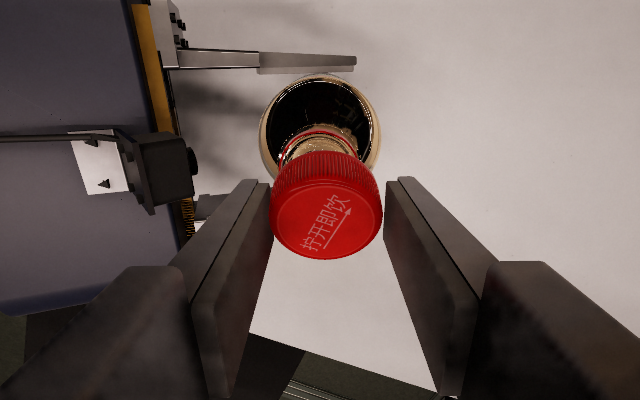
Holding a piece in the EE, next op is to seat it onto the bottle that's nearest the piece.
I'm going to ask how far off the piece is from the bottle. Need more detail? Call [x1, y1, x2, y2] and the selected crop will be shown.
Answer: [220, 80, 420, 280]
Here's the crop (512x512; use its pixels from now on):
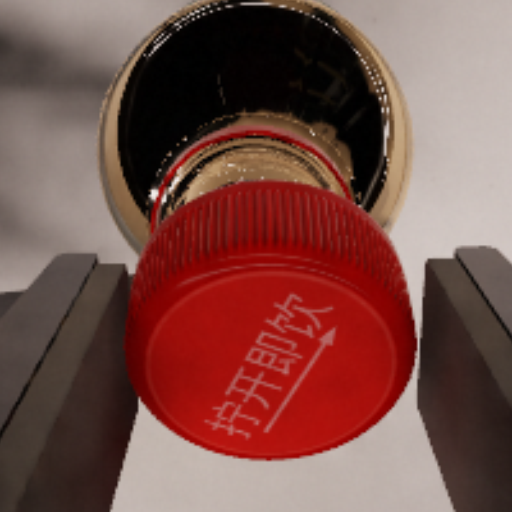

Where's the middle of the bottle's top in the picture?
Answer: (253, 260)

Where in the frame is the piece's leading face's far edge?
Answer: (267, 390)

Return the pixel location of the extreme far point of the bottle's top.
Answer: (253, 346)

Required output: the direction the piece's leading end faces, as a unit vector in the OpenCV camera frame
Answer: [-0.01, -0.62, 0.78]

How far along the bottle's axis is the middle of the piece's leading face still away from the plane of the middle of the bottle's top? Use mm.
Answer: 18.2 mm

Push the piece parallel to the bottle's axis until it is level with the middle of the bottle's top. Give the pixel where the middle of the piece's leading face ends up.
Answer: (267, 242)

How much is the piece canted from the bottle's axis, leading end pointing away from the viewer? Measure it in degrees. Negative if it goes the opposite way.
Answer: -16

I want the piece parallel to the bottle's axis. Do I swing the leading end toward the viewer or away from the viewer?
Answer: Away

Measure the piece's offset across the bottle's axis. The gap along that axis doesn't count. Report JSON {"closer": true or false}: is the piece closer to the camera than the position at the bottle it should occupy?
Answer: {"closer": true}

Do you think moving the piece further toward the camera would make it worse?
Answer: Yes

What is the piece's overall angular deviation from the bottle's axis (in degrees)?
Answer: 16
